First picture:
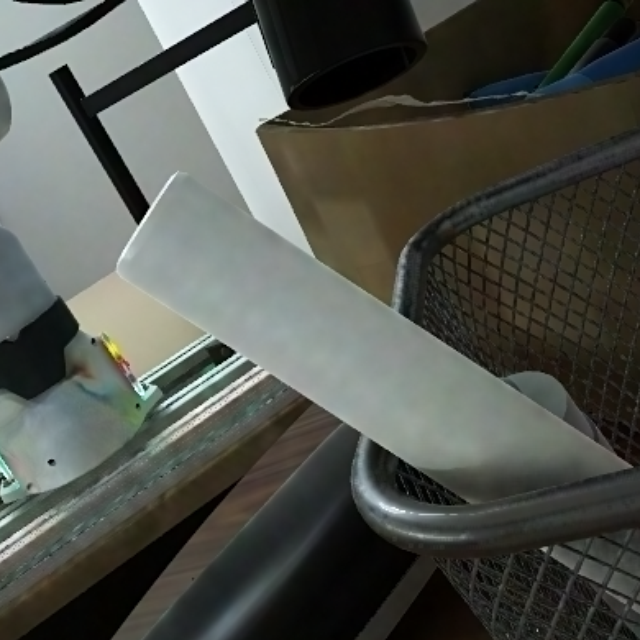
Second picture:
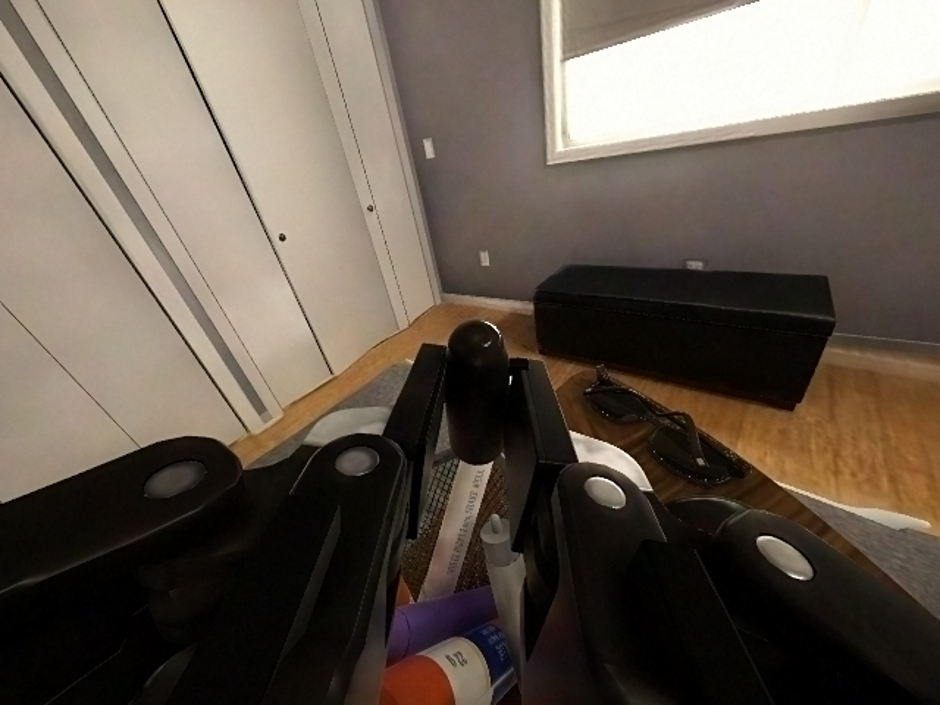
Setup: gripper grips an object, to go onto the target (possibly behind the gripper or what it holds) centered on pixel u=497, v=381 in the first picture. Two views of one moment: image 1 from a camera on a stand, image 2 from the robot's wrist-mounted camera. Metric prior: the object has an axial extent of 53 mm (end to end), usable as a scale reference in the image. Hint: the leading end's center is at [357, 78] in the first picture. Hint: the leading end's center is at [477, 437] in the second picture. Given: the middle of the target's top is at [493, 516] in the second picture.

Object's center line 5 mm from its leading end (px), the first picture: [343, 41]
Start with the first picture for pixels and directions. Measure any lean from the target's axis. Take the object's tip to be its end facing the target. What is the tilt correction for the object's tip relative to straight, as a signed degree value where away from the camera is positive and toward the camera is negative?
+24.5°
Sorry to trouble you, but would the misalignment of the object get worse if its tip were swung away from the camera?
No
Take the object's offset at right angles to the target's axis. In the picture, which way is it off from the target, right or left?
left
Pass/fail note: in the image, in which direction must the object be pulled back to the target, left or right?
Right
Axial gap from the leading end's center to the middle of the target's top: 45.5 mm
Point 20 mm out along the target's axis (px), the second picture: [484, 484]
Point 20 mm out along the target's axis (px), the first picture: [444, 258]
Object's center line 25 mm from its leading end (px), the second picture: [477, 399]
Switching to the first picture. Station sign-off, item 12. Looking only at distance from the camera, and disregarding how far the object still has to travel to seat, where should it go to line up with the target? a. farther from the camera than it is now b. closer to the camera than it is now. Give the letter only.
b
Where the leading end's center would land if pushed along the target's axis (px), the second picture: [500, 520]
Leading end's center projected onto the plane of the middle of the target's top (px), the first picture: [486, 373]
